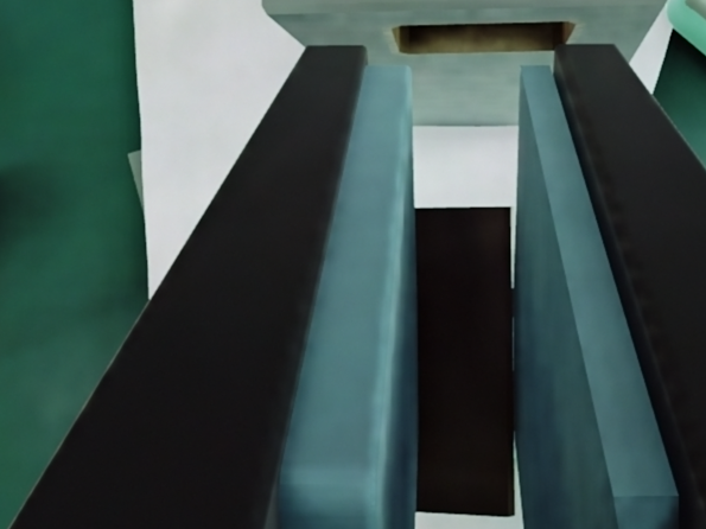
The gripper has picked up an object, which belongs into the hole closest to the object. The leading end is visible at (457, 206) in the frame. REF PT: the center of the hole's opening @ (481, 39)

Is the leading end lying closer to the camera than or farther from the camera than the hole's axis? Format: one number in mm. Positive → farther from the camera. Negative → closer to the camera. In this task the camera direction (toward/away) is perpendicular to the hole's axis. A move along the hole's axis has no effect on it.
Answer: 0
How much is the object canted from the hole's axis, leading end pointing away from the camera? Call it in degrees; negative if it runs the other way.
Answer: -1
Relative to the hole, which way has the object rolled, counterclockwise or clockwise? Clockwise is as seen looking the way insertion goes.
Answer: Counterclockwise
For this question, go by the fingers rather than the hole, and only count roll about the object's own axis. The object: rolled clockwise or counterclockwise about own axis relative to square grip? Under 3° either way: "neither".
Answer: Counterclockwise
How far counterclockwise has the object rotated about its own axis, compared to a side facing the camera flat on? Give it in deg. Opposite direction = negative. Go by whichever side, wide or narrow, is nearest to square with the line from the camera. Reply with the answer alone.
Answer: 11
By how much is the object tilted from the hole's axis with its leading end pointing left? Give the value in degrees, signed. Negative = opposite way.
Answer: 0
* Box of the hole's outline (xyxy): [381, 21, 577, 54]
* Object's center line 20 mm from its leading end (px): (460, 465)
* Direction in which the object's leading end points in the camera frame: [-0.01, -1.00, 0.04]
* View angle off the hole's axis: 78°
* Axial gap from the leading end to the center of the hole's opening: 13 mm
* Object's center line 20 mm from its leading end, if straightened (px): (460, 467)
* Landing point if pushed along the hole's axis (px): (456, 38)
